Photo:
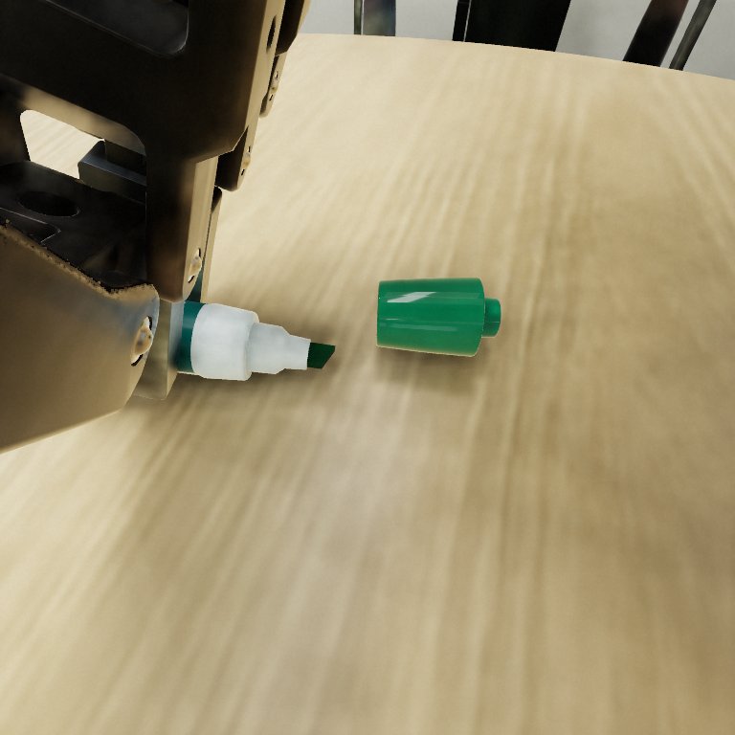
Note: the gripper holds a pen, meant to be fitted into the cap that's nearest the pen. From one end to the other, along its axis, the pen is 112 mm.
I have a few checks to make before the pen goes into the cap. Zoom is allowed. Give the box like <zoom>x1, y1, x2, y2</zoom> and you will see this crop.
<zoom>190, 230, 460, 500</zoom>
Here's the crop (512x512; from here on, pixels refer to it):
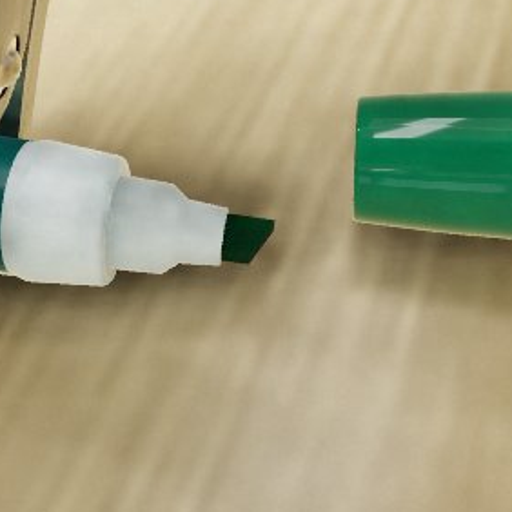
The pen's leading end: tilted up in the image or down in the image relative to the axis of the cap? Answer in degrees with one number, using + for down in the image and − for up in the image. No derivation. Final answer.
+6
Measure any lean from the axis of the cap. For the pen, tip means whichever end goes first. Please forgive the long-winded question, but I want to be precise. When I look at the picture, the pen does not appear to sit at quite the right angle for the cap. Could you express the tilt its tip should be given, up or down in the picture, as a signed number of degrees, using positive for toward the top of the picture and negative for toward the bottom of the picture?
+6°
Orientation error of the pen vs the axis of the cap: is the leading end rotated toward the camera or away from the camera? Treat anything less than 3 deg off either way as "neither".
Away
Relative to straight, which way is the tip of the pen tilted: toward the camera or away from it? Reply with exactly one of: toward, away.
away
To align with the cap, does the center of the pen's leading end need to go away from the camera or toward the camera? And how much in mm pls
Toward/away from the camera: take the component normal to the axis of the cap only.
Hard to tell from this view: somewhere between 13.0 mm toward and 6.0 mm away. A closer look or another angle would help.
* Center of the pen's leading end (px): (273, 236)
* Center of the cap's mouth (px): (354, 159)
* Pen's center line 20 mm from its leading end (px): (111, 213)
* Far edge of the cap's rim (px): (354, 161)
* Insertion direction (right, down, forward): [1.00, 0.04, -0.02]
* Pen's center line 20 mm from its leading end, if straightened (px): (114, 230)
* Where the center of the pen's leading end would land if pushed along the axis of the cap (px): (351, 239)
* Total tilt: 8 deg
